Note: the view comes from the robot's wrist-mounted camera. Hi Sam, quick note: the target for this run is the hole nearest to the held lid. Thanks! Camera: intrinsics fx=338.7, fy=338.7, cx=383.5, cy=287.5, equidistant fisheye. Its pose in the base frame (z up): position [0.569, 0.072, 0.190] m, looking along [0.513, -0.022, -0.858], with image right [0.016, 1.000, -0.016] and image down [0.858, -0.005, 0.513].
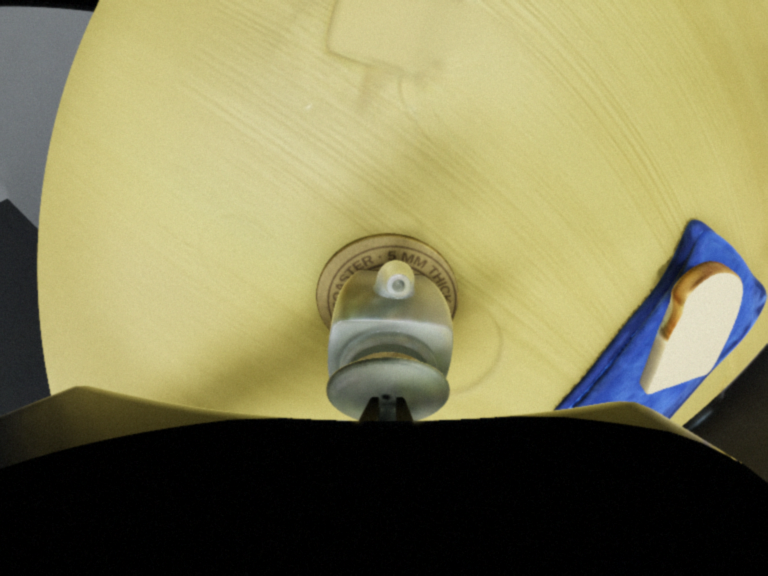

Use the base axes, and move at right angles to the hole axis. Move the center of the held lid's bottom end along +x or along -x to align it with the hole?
+x
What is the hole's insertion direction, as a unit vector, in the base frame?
[0.00, 0.00, -1.00]
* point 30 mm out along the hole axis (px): (388, 424)
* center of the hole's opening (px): (388, 376)
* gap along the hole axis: 5.9 mm
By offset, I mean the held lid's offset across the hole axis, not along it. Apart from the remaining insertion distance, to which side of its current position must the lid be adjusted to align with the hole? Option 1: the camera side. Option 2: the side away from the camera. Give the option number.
2
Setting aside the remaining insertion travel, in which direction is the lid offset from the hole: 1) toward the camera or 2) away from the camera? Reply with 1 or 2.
1
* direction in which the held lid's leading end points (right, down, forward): [0.02, -0.66, 0.75]
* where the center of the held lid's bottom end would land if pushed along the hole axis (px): (388, 366)
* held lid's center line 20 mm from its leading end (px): (387, 412)
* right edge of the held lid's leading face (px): (427, 375)
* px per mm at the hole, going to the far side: 1.4
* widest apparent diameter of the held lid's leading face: 78 px
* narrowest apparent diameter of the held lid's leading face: 44 px
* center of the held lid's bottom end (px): (388, 375)
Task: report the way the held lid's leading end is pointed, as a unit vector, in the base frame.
[-0.18, 0.00, -0.98]
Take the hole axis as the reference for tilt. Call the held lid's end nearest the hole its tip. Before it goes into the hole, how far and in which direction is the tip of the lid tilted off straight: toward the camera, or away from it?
10° toward the camera
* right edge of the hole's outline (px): (430, 375)
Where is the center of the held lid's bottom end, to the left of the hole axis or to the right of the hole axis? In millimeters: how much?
left, 0.3 mm
